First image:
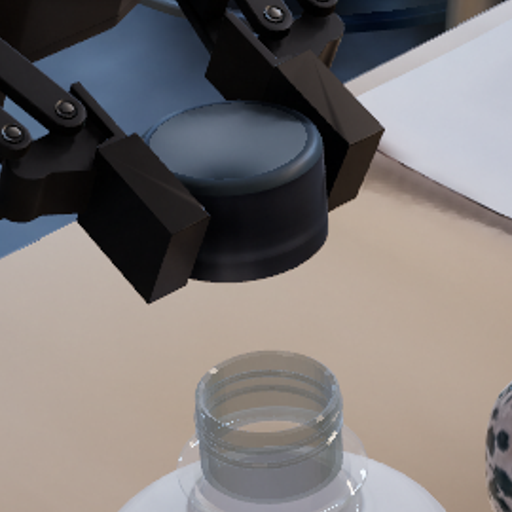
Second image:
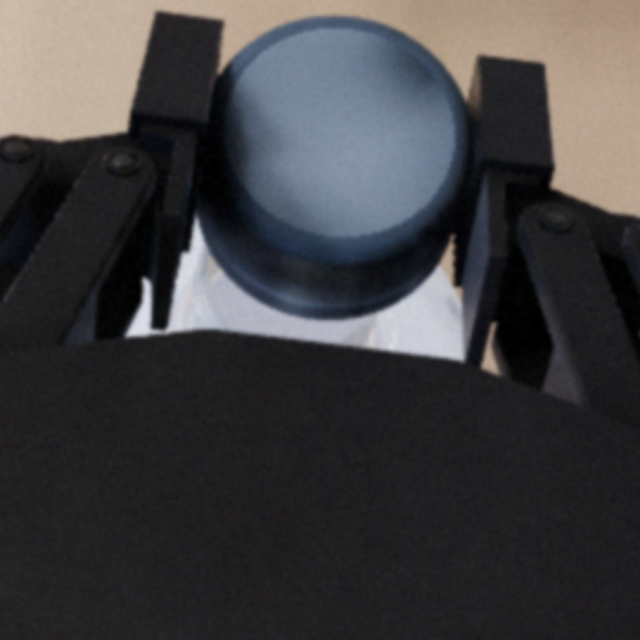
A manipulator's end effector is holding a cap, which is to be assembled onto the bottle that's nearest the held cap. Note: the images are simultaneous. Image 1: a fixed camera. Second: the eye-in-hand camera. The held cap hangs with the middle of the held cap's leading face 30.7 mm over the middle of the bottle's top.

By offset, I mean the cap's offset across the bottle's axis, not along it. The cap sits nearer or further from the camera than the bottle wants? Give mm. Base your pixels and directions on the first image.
Further, 1.7 mm.
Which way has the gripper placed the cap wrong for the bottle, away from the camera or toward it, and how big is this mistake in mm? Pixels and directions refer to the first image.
Away from the camera, 1.7 mm.
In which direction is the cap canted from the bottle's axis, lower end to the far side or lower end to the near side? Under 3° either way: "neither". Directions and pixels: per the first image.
neither
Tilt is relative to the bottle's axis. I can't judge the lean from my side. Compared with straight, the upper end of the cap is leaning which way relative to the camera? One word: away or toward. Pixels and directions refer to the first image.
away
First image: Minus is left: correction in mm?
3.5 mm
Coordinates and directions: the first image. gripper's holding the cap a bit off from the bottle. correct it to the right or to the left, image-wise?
to the right
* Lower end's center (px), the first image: (234, 235)
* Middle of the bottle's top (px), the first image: (266, 390)
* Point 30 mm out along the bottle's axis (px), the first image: (256, 243)
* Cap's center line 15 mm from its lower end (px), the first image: (228, 154)
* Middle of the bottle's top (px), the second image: (290, 272)
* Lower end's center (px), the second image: (326, 196)
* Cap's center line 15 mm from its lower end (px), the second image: (338, 139)
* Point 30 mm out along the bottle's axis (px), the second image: (315, 170)
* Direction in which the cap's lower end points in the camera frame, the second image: [-0.12, 0.54, 0.83]
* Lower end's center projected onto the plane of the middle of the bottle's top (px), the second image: (300, 299)
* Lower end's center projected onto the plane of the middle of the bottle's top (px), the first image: (246, 386)
